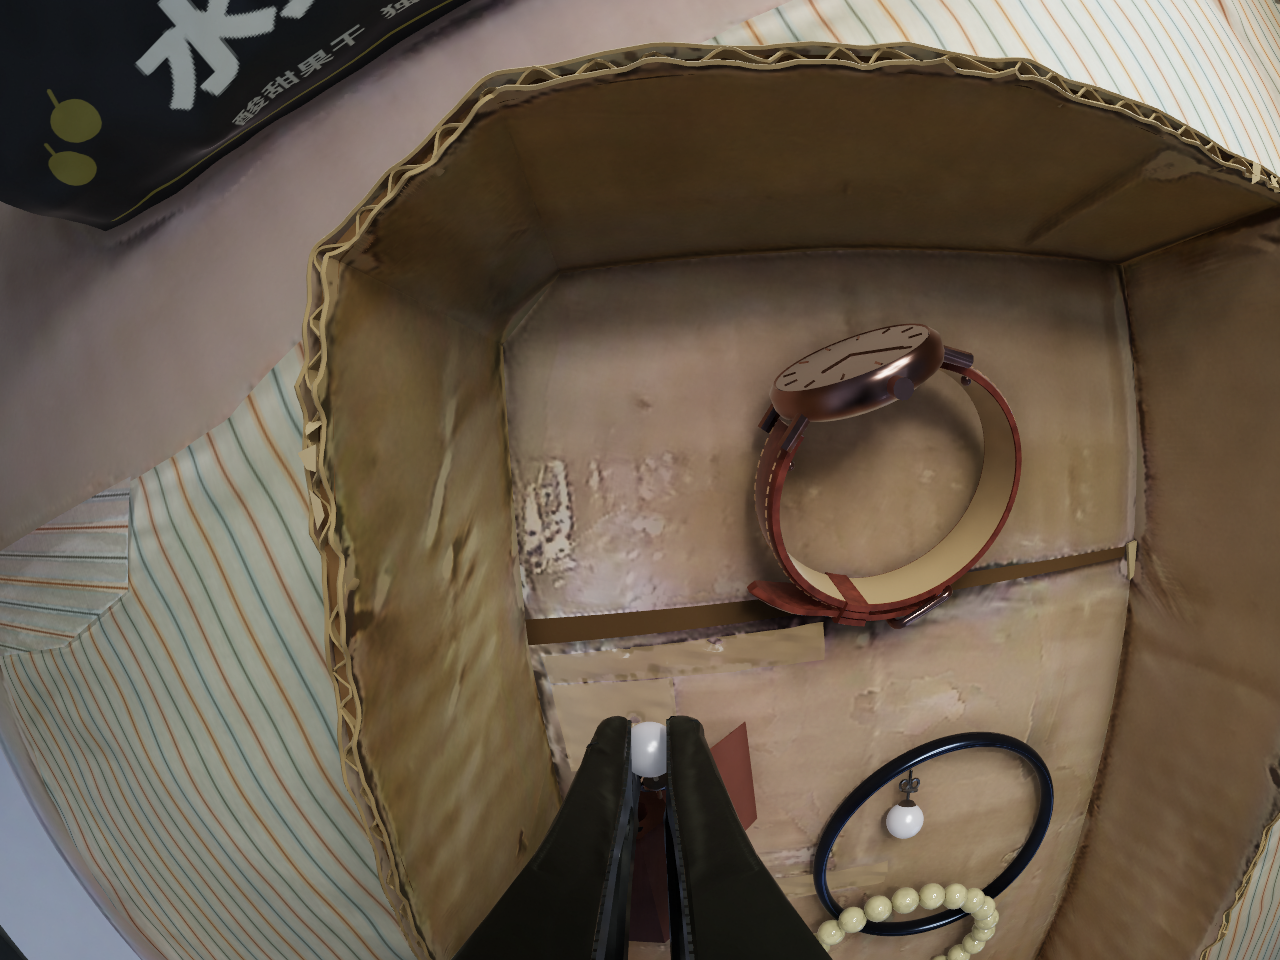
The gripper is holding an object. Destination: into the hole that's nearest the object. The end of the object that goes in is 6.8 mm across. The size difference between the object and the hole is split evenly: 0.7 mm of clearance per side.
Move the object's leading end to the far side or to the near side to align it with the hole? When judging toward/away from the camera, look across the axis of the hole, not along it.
Far side
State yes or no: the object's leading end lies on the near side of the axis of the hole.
Yes
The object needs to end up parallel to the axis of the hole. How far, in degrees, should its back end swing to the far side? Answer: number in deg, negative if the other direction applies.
16
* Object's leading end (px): (660, 798)
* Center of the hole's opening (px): (626, 813)
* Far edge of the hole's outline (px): (623, 801)
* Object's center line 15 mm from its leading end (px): (648, 743)
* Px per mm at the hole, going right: 5.4
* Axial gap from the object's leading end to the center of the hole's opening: 0.4 cm
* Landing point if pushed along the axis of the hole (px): (663, 813)
